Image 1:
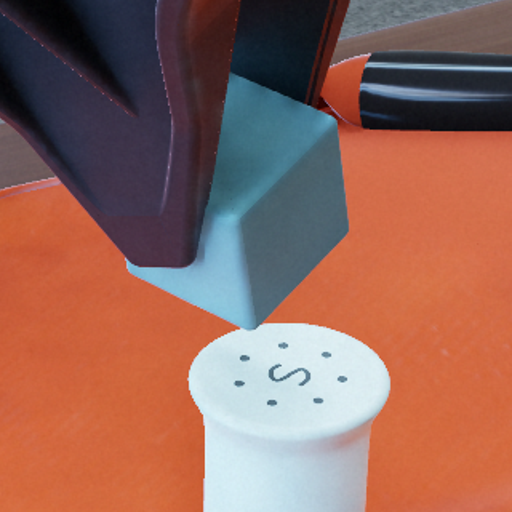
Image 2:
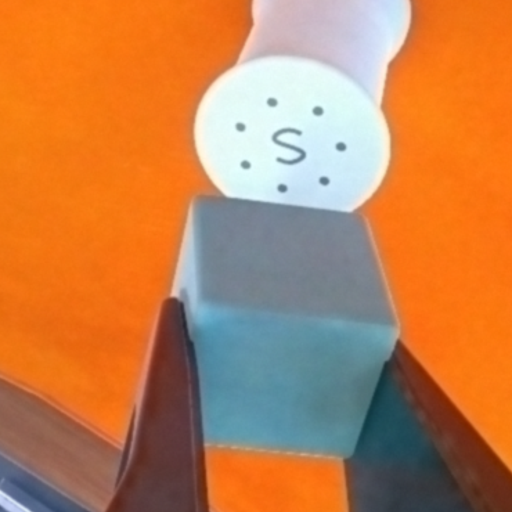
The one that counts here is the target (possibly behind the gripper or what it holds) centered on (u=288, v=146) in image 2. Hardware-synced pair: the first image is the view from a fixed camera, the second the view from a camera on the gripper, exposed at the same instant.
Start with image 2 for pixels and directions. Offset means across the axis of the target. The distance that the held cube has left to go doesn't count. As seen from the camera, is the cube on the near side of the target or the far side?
far
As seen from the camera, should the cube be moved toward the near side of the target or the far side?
near
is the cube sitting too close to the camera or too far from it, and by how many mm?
too far from the camera, 9 mm
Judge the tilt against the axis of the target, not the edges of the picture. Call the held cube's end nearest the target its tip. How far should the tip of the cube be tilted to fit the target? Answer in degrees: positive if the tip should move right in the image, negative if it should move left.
+15°
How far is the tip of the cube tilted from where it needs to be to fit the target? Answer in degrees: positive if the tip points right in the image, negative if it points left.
-15°
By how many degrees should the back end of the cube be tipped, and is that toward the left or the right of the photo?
15°, toward the left.
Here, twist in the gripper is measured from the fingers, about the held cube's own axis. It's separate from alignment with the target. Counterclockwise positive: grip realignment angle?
+2°
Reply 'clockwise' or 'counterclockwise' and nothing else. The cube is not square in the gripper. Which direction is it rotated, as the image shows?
clockwise
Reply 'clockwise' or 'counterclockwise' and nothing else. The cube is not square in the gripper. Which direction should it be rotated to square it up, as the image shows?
counterclockwise
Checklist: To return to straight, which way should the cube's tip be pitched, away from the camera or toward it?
The tip should be pitched 3° toward the camera.
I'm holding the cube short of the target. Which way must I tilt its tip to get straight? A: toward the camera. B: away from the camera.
A
